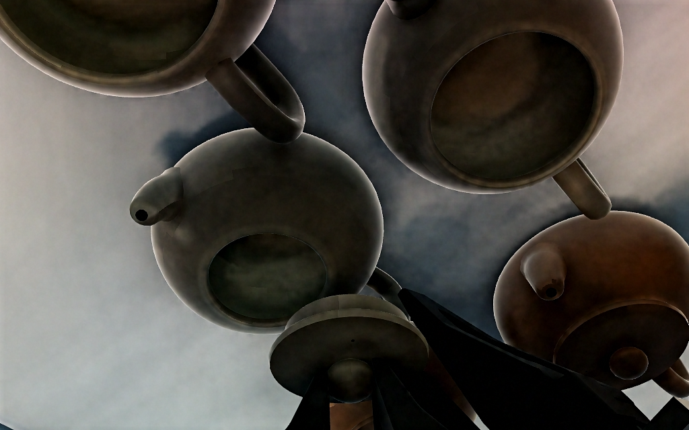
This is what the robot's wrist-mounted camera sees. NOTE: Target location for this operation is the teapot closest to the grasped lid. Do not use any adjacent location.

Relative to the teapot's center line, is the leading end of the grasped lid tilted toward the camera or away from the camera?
toward
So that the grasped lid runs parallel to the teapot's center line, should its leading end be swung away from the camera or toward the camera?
away
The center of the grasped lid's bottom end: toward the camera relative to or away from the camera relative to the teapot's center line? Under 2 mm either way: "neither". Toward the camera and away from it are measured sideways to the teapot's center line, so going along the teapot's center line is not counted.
toward
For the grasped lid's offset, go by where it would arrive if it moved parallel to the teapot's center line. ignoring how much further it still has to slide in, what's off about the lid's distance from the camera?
it's too close
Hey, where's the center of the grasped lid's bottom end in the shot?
(347, 332)
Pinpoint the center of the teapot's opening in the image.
(268, 281)
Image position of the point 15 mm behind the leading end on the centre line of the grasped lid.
(350, 378)
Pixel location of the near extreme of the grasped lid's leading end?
(349, 292)
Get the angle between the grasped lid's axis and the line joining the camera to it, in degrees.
55
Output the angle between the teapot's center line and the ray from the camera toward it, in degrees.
43
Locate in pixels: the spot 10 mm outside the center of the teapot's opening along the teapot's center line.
(267, 303)
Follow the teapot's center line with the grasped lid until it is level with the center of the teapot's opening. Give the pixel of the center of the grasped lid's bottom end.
(340, 265)
